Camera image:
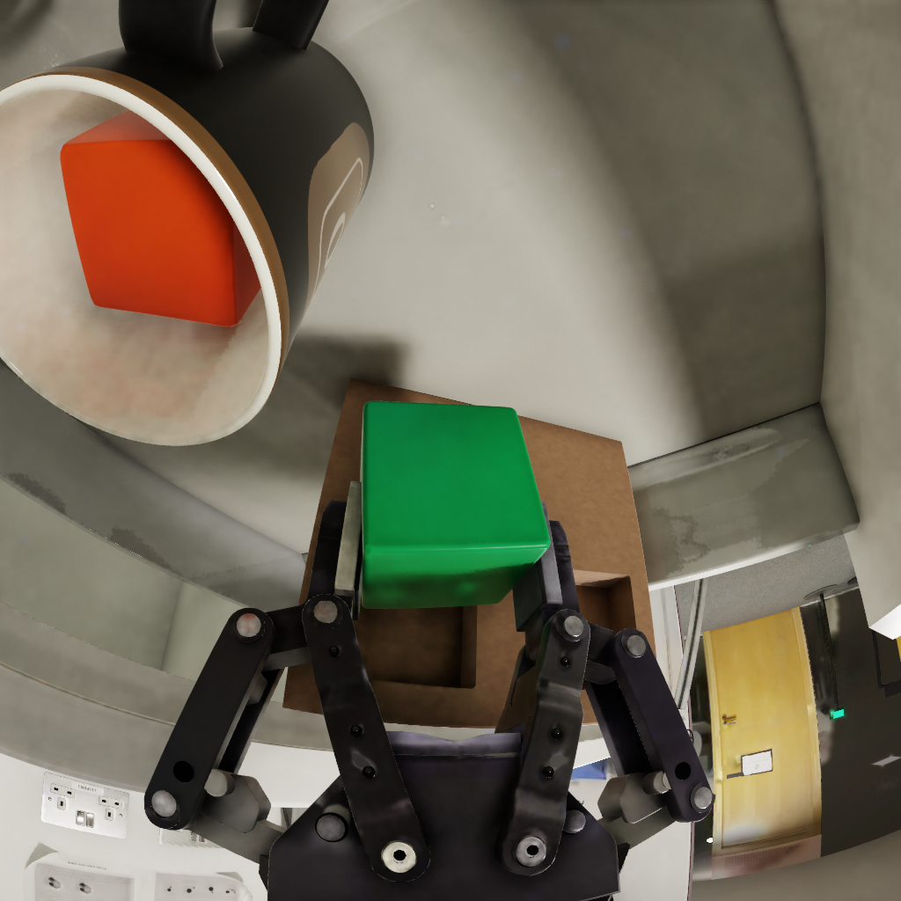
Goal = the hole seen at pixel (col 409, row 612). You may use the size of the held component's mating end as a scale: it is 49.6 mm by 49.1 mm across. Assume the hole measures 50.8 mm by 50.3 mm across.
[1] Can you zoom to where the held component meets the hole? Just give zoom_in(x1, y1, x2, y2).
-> zoom_in(170, 410, 640, 880)
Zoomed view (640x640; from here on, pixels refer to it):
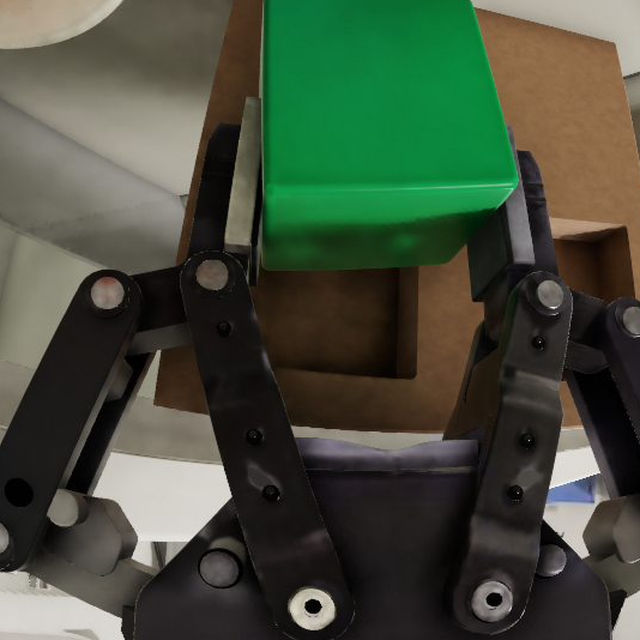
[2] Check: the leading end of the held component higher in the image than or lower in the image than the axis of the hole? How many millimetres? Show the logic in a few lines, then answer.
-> Leading end at x=349, y=183, hole at x=326, y=276
Gap along the axis ≈ 4.2 mm
Pushed straight in, it lands at x=346, y=189
Its miss has a component of 89.0 px up in the image
Scale that way ≈ 3.51 px/mm
Offset = 89.0 / 3.51 = 25.4 mm
=> 25.4 mm higher
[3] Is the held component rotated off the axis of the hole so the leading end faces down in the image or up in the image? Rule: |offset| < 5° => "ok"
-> ok
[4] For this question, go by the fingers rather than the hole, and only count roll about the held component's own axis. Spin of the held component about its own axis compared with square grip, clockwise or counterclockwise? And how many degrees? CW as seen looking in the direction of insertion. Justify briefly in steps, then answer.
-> Across its leading end, its midline runs from x=258, y=183 to x=436, y=181
Square in the fingers, that would run from x=259, y=173 to x=437, y=190
So it's rolled about 7° counterclockwise
=> 7° counterclockwise
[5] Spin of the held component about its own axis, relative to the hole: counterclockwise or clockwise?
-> counterclockwise
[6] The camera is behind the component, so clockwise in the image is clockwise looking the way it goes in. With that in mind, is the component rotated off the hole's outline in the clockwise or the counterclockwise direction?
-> It's rotated off in the counterclockwise direction.
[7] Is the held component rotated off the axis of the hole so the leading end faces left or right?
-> right
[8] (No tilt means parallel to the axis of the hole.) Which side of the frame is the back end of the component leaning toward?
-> Left
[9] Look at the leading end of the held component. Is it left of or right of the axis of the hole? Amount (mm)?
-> 4.5 mm right
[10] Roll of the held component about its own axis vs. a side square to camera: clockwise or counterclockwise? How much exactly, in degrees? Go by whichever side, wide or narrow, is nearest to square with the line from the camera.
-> 21° counterclockwise
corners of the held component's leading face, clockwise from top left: x=258, y=105, x=423, y=106, x=450, y=265, x=260, y=273
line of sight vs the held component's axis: 27°
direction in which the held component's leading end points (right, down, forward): [-0.18, 0.60, 0.78]
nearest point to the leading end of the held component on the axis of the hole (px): x=330, y=272
